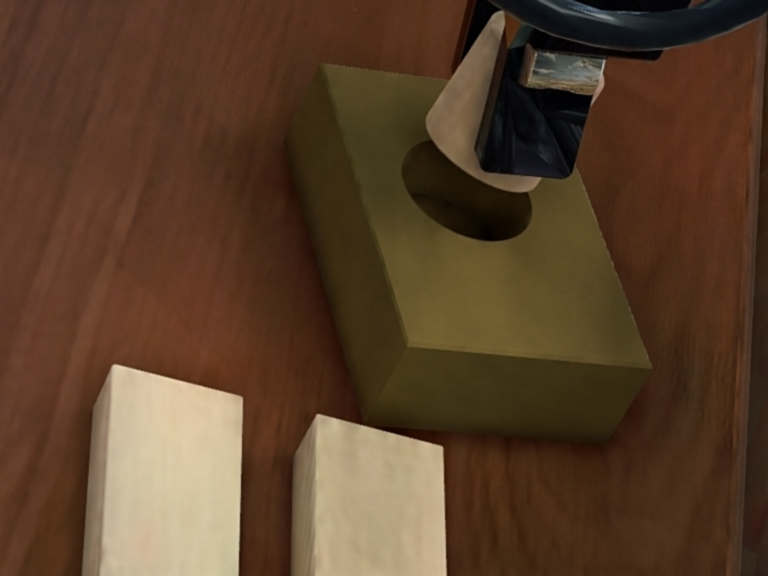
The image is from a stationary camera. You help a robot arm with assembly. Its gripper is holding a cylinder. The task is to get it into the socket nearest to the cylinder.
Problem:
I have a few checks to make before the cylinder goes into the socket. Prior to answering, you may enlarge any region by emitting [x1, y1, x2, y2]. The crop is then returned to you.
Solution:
[360, 90, 600, 330]
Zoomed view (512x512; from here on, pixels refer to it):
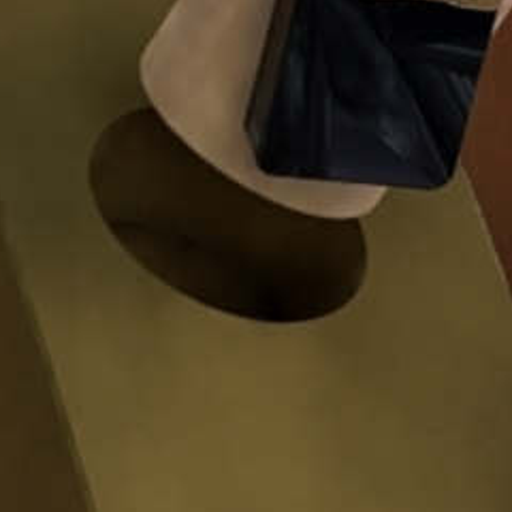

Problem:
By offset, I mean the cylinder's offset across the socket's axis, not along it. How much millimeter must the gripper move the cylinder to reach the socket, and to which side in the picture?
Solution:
1.3 mm to the right

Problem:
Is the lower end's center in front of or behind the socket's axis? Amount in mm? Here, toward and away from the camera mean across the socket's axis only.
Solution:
behind, 1.1 mm

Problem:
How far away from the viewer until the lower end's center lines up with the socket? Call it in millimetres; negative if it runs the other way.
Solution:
-1.1

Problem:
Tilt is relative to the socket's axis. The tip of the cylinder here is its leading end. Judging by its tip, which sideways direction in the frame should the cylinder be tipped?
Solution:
Right

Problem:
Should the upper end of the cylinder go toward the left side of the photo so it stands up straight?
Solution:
Yes

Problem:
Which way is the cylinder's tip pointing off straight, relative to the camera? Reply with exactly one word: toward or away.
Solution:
toward

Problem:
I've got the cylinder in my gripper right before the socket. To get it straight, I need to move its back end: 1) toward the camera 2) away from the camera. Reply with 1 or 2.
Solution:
1

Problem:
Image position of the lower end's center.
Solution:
[258, 131]

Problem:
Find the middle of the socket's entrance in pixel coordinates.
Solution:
[228, 212]

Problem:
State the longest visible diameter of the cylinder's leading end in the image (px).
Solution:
276 px

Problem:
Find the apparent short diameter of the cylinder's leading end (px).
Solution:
111 px

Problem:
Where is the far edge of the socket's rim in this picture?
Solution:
[271, 132]

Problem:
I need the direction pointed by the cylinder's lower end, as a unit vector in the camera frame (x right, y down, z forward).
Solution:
[-0.49, 0.75, 0.45]

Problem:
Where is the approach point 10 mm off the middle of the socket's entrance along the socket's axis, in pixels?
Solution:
[264, 145]

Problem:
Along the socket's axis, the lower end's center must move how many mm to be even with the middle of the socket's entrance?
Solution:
10.4 mm

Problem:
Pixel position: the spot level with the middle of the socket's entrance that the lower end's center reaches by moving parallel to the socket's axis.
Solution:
[221, 201]
